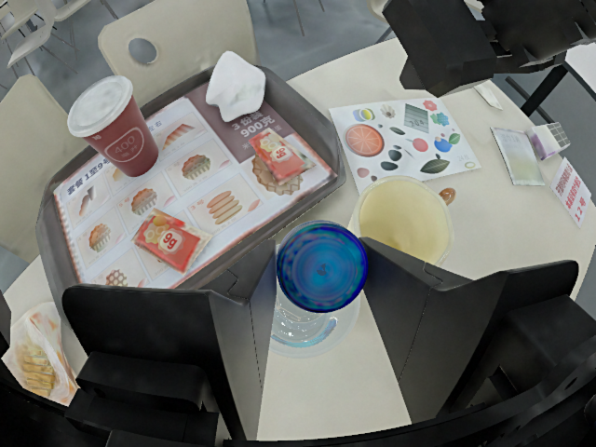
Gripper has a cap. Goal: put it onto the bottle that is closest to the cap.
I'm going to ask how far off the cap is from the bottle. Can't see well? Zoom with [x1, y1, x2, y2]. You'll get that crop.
[210, 170, 400, 360]
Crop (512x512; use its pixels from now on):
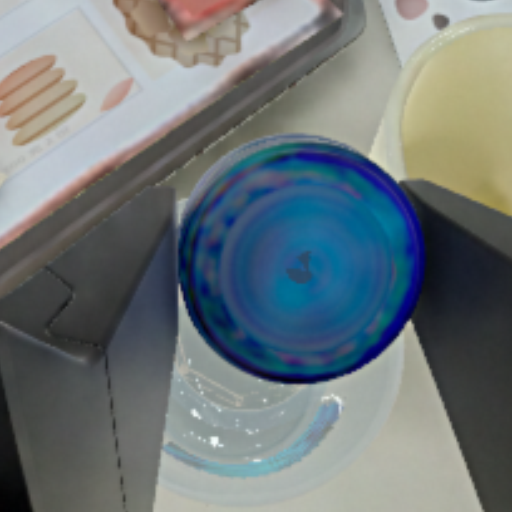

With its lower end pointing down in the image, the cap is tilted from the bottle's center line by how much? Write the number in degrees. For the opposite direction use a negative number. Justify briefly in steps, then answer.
Lower end at (290,246)
10 mm back along its center line: (300,261)
If it were straight, that would be at (297,230)
The difference has a component of 29.8 px down in the image
At about 7.48 px/mm, that's 29.8 / 7.48 = 4.0 mm
Its top leans asin(4.0 / 10) = 24° that way, so its lower end points up in the image
Answer: -24

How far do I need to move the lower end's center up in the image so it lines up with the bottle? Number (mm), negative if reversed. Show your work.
Lower end at (290,246), bottle at (249,316)
Gap along the axis ≈ 9.4 mm
Pushed straight on, it lands at (285,258)
Its miss has a component of 57.0 px up in the image
Scale that way ≈ 6.4 px/mm
Offset = 57.0 / 6.4 = 8.9 mm
Answer: -8.9

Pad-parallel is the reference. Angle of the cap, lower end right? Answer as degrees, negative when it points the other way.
0

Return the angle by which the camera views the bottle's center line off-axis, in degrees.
7

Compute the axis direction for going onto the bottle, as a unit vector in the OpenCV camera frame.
[-0.02, 0.34, 0.94]

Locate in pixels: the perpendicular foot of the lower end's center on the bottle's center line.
(252,307)
